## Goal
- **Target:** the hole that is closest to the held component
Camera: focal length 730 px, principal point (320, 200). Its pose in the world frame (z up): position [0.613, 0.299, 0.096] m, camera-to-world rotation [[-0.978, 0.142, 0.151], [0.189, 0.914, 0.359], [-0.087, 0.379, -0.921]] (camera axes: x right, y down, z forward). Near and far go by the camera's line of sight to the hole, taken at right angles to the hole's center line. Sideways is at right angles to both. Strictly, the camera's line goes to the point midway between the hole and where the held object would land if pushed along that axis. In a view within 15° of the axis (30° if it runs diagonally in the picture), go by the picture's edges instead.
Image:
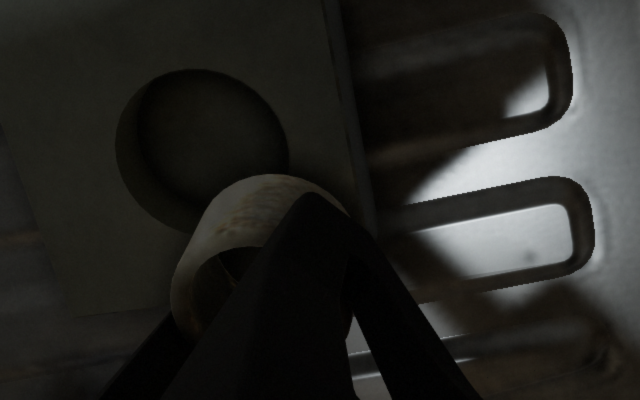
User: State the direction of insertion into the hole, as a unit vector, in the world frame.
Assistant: [0.00, 0.00, -1.00]
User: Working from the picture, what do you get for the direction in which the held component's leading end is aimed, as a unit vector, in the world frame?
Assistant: [-0.04, -0.10, -0.99]
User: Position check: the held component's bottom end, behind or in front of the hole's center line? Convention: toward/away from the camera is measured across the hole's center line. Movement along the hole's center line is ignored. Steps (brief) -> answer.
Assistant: Leading end at (279, 244), hole at (201, 156)
Gap along the axis ≈ 1.4 mm
Pushed straight in, it lands at (280, 240)
Its miss has a component of 41.4 px away from the viewer
Scale that way ≈ 5.01 px/mm
Offset = 41.4 / 5.01 = 8.3 mm
So: Behind
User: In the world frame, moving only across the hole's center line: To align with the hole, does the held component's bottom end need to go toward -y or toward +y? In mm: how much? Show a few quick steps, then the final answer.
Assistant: Move to the right ≈ -19.5 mm, along [-0.80, 0.60, 0.00]
Move away from the viewer ≈ -8.2 mm, along [0.60, 0.80, 0.00]
y: -19.5 × 0.6 + -8.2 × 0.8 = -18.3 mm
So: -y, 18.3 mm
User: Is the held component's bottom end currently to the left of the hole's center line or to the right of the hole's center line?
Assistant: Right
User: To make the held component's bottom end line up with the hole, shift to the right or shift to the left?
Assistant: Left
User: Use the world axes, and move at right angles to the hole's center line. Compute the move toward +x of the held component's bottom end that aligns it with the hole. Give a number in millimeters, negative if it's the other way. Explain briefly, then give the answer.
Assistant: Move to the right ≈ -19.5 mm, along [-0.80, 0.60, 0.00]
Move away from the viewer ≈ -8.2 mm, along [0.60, 0.80, 0.00]
x: -19.5 × -0.8 + -8.2 × 0.6 = 10.7 mm
So: 10.7
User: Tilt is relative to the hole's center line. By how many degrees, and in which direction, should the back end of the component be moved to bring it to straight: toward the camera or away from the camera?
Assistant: 6°, toward the camera
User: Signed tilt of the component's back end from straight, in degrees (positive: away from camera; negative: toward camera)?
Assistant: +6°
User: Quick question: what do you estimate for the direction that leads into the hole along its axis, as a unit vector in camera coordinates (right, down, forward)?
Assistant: [0.09, -0.38, 0.92]
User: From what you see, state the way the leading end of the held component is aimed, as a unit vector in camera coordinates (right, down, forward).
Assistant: [0.11, -0.47, 0.88]
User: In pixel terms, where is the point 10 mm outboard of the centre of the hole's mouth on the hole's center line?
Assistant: (187, 176)
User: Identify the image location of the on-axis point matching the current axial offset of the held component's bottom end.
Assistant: (199, 159)
